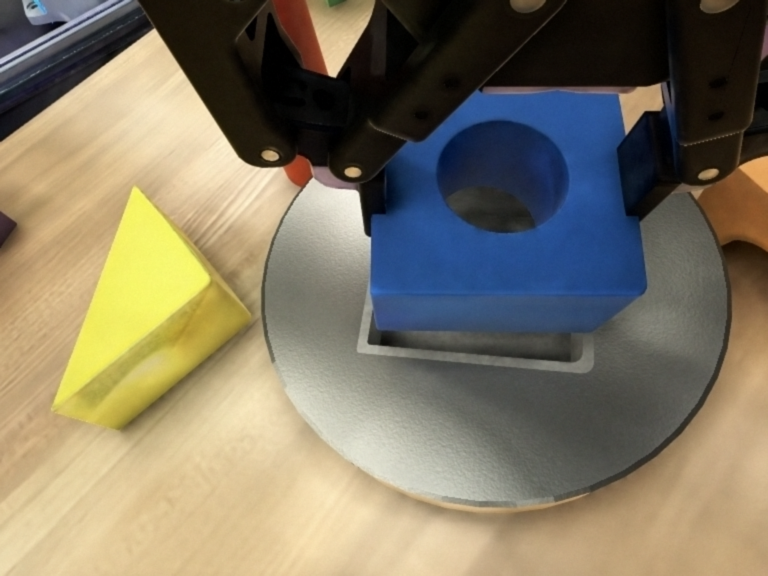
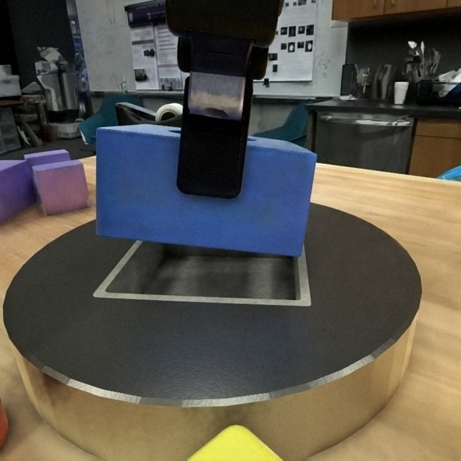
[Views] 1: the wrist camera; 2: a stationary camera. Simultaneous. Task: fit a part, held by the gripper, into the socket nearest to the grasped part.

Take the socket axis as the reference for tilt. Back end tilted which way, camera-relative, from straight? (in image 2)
Away from the camera.
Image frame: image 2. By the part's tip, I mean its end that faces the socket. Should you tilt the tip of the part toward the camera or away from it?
away
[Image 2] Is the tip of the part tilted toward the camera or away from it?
toward
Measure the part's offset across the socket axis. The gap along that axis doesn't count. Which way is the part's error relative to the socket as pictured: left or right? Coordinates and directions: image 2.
Left
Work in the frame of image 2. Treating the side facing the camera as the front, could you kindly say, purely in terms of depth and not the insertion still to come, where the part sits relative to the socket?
Behind it
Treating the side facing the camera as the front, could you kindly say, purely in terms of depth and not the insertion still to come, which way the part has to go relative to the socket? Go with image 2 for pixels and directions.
Toward the front
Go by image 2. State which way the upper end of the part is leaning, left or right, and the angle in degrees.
Right, 9 degrees
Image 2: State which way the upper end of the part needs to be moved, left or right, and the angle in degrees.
Left, 9 degrees
